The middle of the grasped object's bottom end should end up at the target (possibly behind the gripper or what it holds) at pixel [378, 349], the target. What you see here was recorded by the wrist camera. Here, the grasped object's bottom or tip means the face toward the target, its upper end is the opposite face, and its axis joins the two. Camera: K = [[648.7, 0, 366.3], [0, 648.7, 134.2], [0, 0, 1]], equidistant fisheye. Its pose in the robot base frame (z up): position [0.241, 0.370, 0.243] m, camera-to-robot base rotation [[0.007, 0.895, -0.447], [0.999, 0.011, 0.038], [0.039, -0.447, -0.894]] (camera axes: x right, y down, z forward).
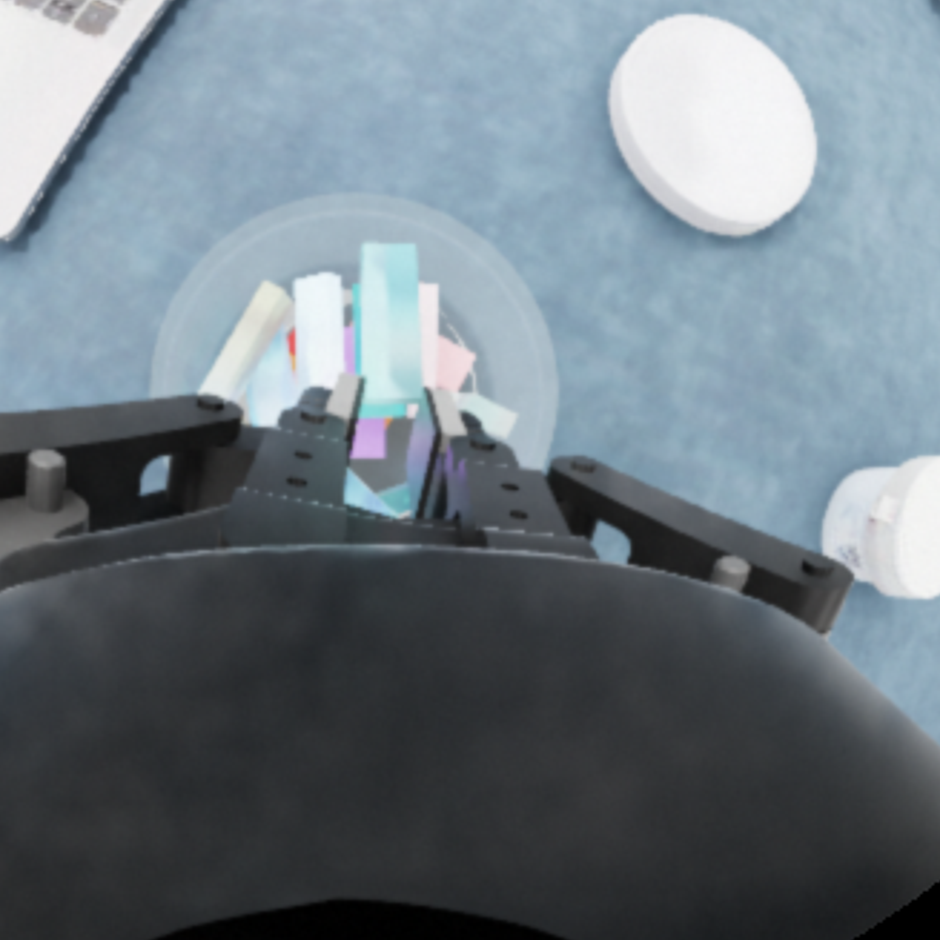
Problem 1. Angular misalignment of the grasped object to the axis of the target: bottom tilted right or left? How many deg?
Unclear from this view: somewhere between 12° left and 16° right. A closer look or another angle would help.
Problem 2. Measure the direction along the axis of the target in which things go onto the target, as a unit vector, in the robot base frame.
[0.00, 0.00, -1.00]
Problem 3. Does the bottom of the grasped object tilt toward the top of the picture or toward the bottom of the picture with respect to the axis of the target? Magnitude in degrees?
Can't tell exactly from this view: somewhere between 13° up and 16° down. A closer look or another angle would help.
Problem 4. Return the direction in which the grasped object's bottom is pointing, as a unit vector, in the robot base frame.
[0.12, -0.06, -0.99]
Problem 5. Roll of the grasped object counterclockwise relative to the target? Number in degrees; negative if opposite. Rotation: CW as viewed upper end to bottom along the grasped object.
-2
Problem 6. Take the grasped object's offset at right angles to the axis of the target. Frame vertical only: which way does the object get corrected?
Toward the bottom
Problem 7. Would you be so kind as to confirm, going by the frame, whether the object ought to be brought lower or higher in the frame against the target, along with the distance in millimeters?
Lower, 2.1 mm
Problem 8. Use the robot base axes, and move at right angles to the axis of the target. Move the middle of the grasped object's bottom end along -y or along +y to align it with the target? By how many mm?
-y, 1.0 mm
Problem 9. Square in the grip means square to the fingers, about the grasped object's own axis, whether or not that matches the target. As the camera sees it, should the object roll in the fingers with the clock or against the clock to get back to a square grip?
with the clock
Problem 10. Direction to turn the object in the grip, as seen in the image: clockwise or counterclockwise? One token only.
clockwise
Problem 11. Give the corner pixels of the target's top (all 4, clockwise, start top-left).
[351, 283], [399, 281], [406, 416], [356, 418]
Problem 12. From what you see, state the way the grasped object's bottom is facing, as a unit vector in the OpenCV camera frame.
[-0.10, 0.55, 0.83]
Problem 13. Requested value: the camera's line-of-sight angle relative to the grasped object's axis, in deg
18°
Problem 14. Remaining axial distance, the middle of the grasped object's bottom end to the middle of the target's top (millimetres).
Hard to tell when looking along the axis: about 21 to 42 mm. A side view would help.
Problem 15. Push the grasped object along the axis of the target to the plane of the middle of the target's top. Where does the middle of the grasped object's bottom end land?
[381, 342]
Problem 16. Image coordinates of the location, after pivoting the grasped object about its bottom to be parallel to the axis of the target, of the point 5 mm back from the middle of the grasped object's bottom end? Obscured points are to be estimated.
[389, 323]
